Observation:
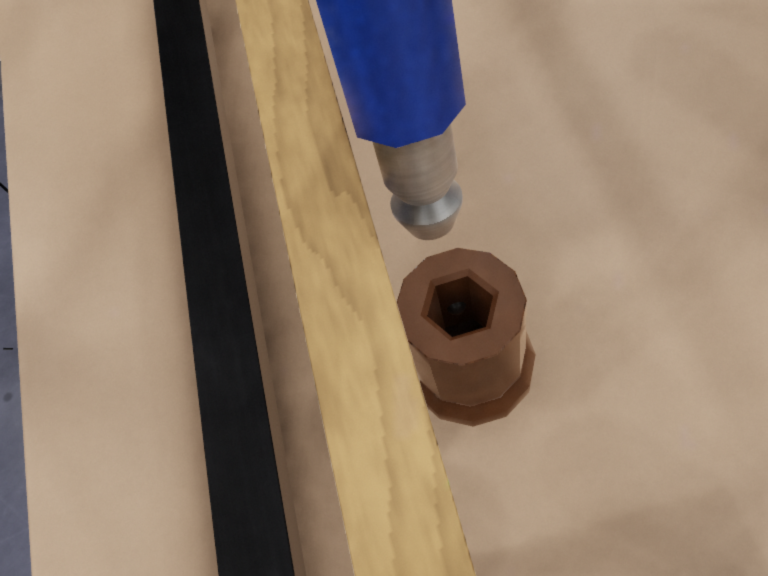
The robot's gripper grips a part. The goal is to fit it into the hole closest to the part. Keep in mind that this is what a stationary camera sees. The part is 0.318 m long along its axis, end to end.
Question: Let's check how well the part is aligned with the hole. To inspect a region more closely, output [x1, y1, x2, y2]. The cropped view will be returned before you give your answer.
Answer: [280, 0, 680, 400]
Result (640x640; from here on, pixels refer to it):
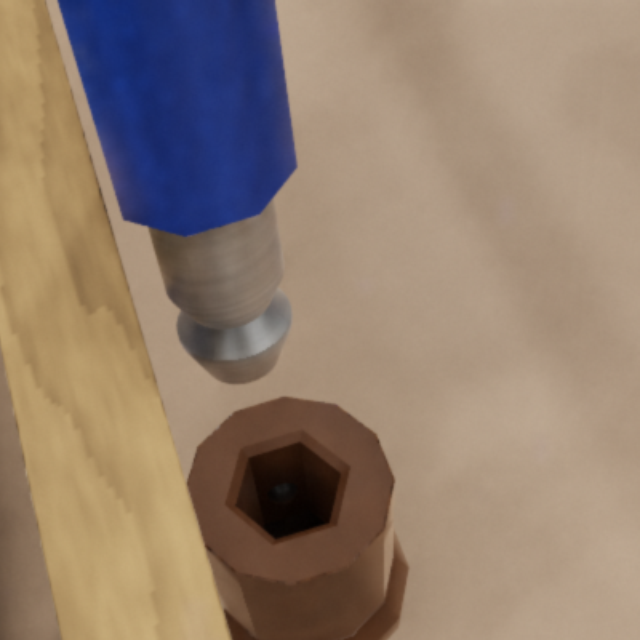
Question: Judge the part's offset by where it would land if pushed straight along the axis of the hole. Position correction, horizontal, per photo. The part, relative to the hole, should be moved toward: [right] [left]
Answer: Right
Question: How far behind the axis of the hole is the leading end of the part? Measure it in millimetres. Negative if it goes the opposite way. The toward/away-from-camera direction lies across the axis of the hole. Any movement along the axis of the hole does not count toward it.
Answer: -2.2
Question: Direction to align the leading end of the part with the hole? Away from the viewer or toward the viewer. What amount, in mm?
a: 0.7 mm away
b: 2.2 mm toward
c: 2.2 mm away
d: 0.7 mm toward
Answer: c
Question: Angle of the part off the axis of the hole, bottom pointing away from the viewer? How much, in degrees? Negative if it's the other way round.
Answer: -10
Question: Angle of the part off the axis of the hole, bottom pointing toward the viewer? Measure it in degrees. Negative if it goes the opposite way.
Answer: +10
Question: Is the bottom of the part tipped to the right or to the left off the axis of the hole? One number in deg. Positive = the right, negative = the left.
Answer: +4
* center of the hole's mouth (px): [283, 486]
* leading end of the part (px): [242, 356]
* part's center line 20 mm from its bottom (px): [209, 209]
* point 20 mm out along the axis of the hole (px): [278, 411]
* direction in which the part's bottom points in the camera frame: [0.20, 0.61, 0.77]
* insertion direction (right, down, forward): [0.13, 0.47, 0.87]
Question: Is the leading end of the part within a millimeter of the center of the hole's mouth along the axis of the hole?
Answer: no
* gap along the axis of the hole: 36.0 mm
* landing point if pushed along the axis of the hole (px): [258, 502]
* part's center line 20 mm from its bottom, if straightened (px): [228, 234]
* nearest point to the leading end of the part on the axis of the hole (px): [273, 336]
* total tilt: 11°
